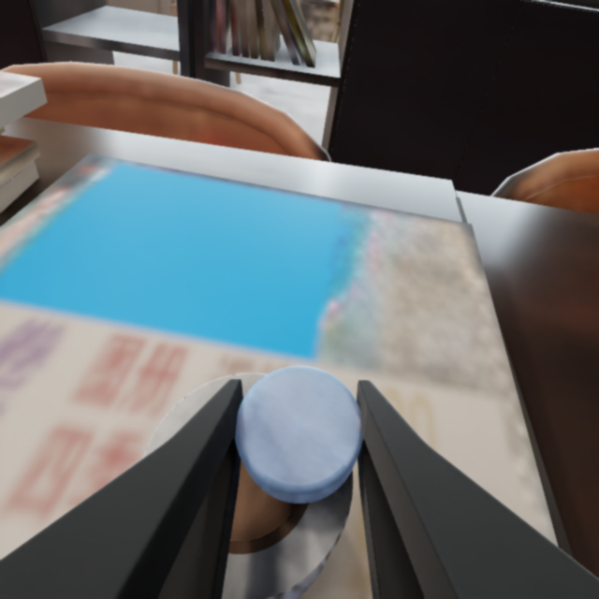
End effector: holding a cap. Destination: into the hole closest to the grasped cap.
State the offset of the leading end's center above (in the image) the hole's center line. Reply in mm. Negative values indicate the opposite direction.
7.5
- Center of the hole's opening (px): x=244, y=474
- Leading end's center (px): x=299, y=440
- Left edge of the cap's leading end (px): x=241, y=440
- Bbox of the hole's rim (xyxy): [185, 415, 303, 541]
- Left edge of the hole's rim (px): x=186, y=474
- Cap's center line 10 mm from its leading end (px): x=299, y=430
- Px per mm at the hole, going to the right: 3.7
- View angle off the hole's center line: 12°
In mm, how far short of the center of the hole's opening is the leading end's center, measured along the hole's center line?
Unclear from nearly end-on: about 0 to 10 mm. A side view would settle it.
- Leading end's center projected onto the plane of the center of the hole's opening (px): x=300, y=444
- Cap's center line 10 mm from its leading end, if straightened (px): x=298, y=430
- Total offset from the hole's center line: 16.7 mm
